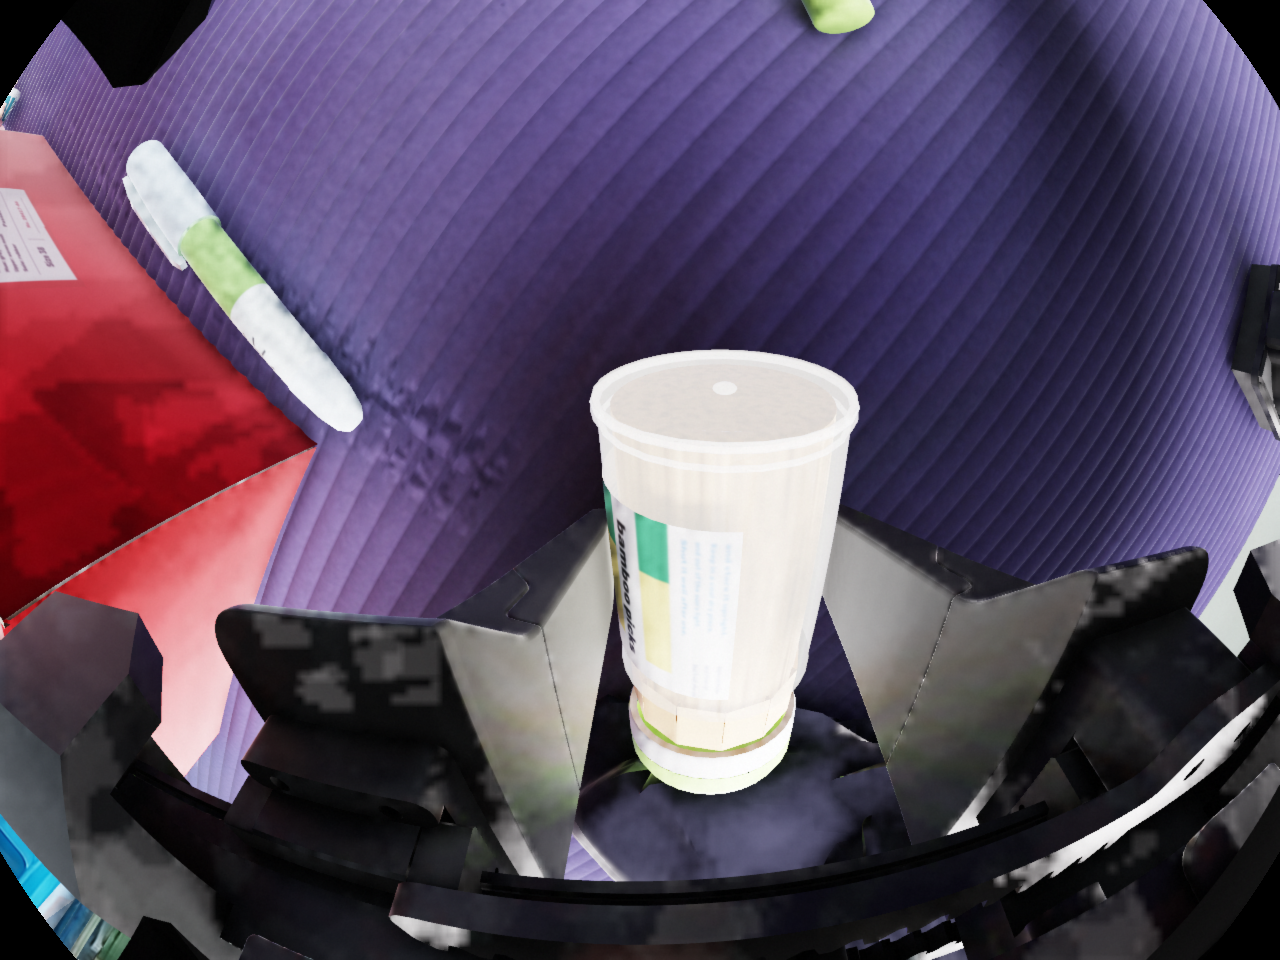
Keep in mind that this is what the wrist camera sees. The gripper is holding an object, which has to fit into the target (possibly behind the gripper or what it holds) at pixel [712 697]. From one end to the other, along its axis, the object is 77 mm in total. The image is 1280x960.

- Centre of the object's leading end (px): (713, 684)
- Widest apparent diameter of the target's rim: 150 px
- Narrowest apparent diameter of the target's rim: 98 px
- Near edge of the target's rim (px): (710, 752)
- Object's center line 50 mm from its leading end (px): (721, 521)
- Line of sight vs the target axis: 47.3 degrees
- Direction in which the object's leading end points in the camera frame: [0.06, 0.87, 0.50]
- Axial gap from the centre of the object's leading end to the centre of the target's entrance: 9.4 mm
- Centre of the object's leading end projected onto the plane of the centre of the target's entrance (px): (712, 710)
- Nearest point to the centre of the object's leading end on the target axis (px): (713, 670)
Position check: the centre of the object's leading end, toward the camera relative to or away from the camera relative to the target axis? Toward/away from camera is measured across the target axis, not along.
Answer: Toward
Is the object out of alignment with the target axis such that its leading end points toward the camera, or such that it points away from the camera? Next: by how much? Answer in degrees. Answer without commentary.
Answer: Away, 11.6 degrees
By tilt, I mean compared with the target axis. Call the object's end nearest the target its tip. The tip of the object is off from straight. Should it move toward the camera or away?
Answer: toward
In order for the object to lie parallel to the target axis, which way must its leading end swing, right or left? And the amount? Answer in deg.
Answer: Right, 1.5 degrees
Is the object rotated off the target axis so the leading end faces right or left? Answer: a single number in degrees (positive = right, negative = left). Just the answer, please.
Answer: -1.5
